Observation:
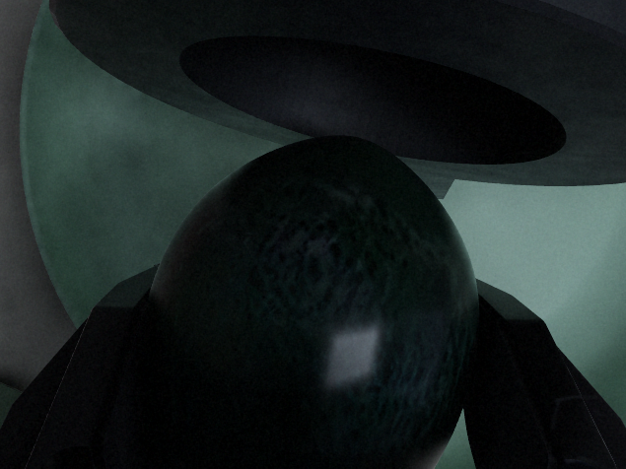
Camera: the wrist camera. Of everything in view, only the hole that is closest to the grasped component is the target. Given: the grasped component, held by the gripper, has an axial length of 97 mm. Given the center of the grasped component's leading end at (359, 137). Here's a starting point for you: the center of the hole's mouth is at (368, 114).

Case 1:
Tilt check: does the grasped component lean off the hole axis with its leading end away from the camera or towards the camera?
Towards
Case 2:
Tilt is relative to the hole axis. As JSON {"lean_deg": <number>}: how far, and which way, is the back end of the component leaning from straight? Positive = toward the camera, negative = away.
{"lean_deg": -11}
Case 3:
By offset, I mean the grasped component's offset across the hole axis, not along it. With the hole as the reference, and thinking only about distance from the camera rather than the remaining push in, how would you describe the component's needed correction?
Closer to the camera
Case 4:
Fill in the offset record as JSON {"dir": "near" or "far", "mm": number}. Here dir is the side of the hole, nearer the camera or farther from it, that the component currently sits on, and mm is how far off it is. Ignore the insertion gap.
{"dir": "far", "mm": 9.2}
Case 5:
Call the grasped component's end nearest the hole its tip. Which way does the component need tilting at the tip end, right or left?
Left
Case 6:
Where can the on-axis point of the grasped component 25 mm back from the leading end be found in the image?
(323, 277)
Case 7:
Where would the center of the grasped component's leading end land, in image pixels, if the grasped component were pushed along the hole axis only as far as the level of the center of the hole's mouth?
(361, 126)
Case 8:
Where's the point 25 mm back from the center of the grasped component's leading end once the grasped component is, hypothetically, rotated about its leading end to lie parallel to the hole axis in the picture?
(327, 281)
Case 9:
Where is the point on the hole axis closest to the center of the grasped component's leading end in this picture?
(365, 126)
